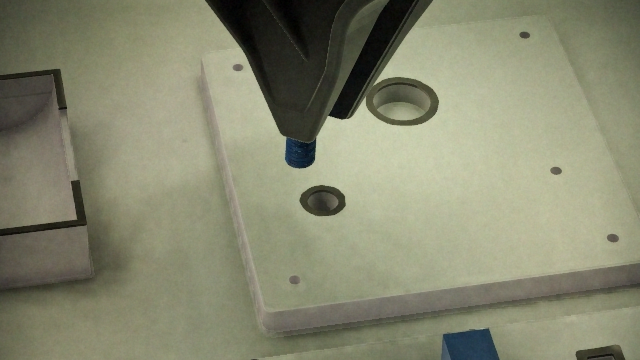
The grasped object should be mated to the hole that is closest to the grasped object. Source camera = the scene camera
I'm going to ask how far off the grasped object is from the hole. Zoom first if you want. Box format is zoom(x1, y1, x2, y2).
zoom(240, 130, 360, 250)
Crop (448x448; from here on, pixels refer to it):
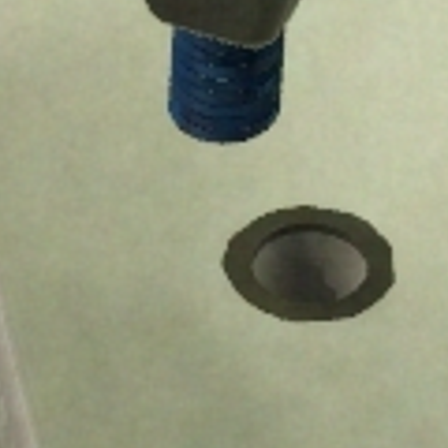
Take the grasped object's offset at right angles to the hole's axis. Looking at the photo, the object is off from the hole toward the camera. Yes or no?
Yes
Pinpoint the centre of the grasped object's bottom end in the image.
(224, 109)
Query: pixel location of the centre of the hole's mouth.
(310, 263)
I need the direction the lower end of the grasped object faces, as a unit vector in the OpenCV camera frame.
[-0.05, 0.72, 0.69]
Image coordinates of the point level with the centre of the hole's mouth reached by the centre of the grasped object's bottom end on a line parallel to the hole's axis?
(219, 281)
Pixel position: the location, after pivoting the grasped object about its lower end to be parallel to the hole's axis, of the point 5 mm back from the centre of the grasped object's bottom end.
(225, 60)
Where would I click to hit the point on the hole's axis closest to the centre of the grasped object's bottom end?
(316, 92)
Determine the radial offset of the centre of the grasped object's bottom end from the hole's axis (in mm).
7
